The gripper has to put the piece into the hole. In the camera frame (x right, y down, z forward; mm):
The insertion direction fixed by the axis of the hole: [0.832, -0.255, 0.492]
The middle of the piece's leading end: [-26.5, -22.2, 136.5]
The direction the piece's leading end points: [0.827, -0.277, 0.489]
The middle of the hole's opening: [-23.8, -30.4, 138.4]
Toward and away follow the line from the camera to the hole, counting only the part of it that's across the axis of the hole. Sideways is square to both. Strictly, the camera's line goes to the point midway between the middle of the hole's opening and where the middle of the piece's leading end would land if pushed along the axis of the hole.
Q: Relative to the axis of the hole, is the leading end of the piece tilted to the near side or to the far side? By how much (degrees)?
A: far side, 0.1°
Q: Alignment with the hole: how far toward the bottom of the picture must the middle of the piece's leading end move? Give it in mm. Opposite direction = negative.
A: -7.0
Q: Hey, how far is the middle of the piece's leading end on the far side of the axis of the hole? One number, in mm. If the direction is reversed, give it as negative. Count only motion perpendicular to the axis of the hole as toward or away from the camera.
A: -1.0
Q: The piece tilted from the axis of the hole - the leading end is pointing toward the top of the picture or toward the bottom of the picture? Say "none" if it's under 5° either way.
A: none
